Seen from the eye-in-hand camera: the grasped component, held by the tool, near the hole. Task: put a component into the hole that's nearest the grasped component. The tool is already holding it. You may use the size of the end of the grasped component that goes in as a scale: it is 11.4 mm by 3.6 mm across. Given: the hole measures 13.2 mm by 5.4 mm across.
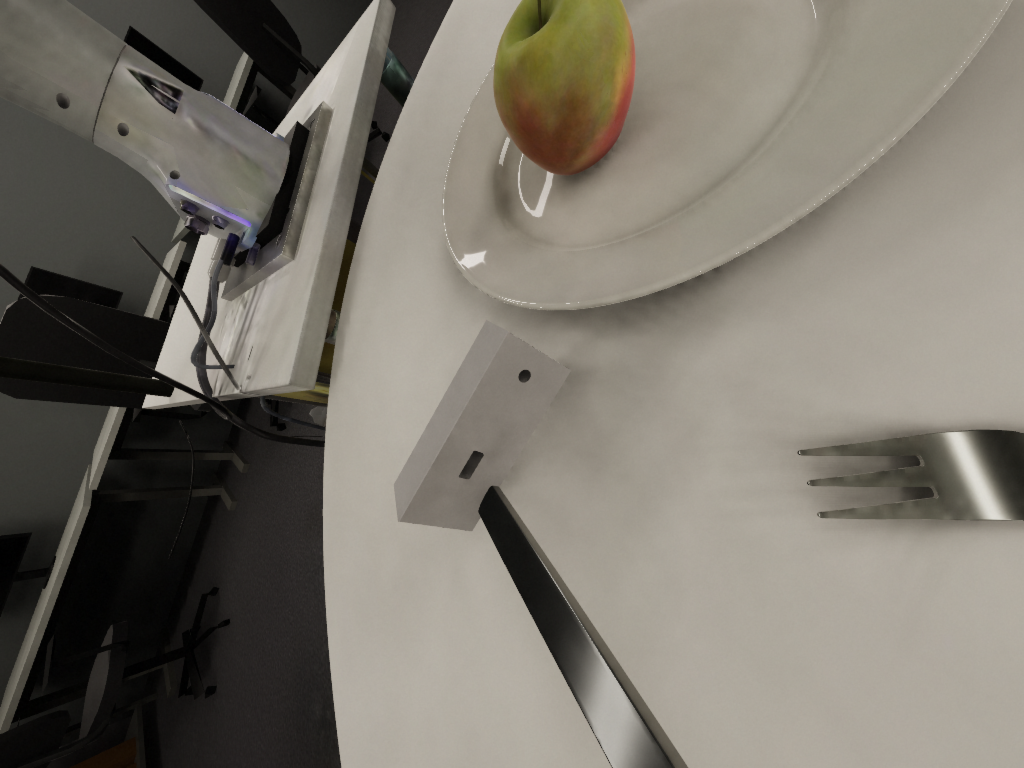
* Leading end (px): (487, 497)
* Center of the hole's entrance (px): (471, 465)
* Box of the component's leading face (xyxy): [476, 483, 498, 511]
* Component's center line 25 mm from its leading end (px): (524, 557)
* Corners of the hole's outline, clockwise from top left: (473, 450), (484, 453), (469, 479), (458, 477)
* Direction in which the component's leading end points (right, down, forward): [-0.47, -0.34, 0.82]
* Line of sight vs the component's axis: 47 deg
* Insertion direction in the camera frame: [-0.41, -0.36, 0.84]
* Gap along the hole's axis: 21.9 mm
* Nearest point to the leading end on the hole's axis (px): (490, 502)
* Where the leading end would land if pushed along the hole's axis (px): (469, 461)
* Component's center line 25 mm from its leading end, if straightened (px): (518, 560)

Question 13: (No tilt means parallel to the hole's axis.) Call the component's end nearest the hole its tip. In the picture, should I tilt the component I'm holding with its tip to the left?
No

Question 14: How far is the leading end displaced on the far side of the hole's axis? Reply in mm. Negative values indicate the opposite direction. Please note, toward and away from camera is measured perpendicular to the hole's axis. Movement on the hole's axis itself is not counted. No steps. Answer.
-2.6

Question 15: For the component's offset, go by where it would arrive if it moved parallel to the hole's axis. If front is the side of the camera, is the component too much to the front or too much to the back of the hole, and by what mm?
Too much to the front, 2.6 mm.

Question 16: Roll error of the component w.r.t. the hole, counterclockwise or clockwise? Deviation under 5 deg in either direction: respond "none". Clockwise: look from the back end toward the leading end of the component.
none
